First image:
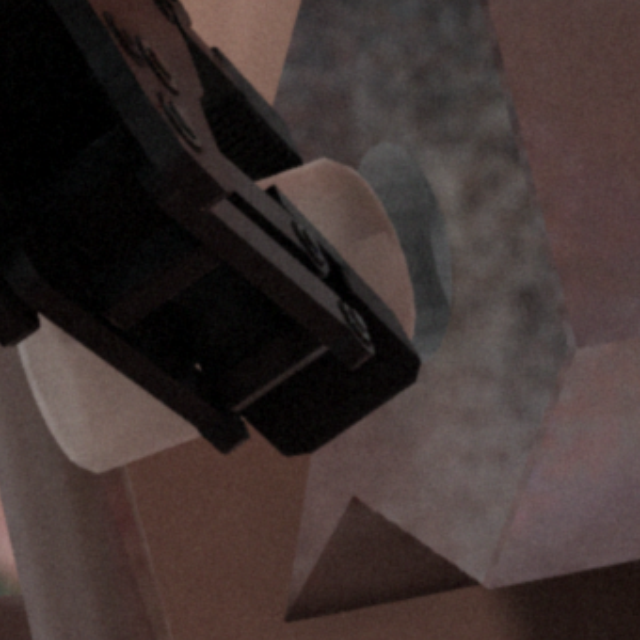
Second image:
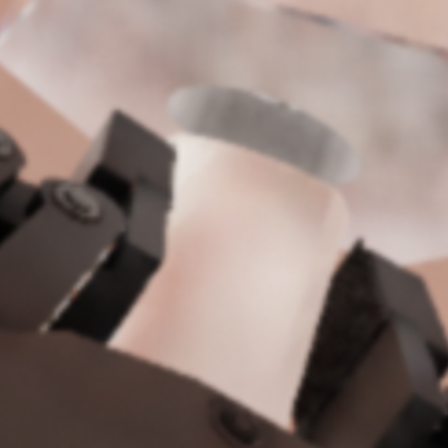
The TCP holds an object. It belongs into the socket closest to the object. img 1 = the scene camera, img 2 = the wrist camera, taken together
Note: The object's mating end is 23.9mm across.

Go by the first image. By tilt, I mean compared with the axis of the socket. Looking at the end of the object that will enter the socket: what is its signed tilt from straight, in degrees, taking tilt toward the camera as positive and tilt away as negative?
5°
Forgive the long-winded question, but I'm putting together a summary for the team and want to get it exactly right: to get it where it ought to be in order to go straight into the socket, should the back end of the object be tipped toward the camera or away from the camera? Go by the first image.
Toward
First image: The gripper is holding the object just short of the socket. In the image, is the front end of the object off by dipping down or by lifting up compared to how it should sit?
up
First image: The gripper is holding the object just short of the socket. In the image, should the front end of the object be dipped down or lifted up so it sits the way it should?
down
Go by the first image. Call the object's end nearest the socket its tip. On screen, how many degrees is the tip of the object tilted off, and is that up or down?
10°, up
